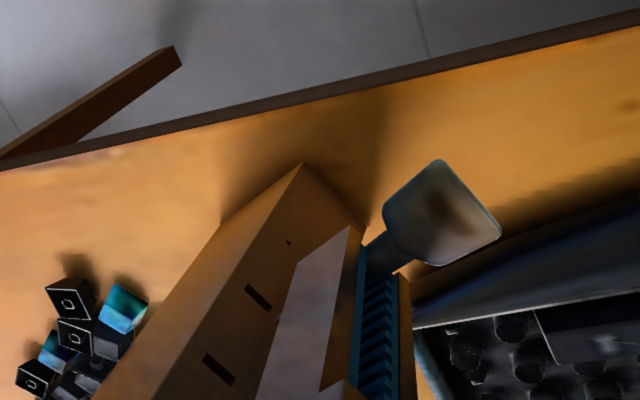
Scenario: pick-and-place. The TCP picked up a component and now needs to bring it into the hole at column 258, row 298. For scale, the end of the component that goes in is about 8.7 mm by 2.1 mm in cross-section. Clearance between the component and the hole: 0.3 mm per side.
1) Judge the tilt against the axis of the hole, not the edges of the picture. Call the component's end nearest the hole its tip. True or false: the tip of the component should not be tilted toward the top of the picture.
False

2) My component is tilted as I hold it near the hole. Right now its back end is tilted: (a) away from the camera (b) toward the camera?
a

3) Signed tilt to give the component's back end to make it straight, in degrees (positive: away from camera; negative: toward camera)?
-5°

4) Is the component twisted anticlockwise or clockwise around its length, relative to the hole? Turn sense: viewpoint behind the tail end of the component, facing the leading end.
anticlockwise

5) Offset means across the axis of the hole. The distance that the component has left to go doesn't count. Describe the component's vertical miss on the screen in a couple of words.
Too far down

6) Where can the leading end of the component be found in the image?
[282, 326]

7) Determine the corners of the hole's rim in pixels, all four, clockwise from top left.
[247, 283], [272, 306], [269, 313], [243, 289]

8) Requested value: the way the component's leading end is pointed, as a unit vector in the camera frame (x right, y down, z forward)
[-0.69, 0.55, 0.47]

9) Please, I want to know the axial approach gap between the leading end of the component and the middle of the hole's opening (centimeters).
0.4

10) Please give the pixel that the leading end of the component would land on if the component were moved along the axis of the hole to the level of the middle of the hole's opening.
[272, 331]

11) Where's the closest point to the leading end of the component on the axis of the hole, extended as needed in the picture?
[268, 292]

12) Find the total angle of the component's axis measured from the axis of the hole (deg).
6
